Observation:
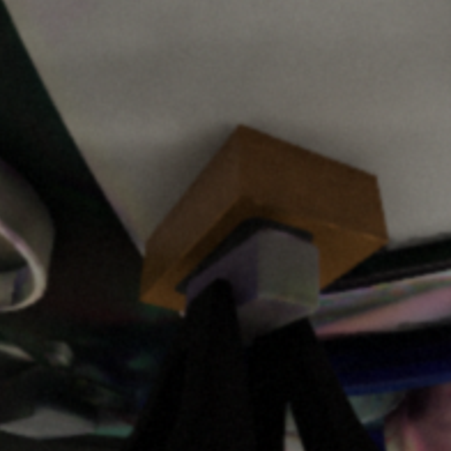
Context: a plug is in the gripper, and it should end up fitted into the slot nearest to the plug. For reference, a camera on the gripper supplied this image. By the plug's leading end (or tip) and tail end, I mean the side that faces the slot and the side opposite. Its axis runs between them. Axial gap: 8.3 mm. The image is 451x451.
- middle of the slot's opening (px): (238, 266)
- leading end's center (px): (247, 261)
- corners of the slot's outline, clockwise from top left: (181, 287), (247, 224), (304, 240), (230, 299)
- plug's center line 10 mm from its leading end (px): (245, 302)
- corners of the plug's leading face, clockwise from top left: (187, 277), (262, 222), (320, 239), (236, 290)
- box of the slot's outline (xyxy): [181, 224, 304, 299]
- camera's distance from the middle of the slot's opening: 14.3 cm
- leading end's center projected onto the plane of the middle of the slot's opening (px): (247, 230)
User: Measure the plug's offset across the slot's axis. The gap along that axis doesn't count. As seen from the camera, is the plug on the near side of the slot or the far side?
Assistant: near
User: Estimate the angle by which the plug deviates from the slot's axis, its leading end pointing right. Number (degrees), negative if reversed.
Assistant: 3
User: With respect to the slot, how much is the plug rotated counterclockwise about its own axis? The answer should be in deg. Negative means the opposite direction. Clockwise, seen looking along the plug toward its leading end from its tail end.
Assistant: 0
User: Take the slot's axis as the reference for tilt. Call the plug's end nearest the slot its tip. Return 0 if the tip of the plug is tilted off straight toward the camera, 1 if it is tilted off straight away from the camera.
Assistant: 0
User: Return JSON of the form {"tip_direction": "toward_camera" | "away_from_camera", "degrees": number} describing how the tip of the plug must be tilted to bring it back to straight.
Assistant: {"tip_direction": "away_from_camera", "degrees": 5}
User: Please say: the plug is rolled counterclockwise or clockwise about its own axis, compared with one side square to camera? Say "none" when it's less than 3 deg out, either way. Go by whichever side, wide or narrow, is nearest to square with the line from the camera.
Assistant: clockwise
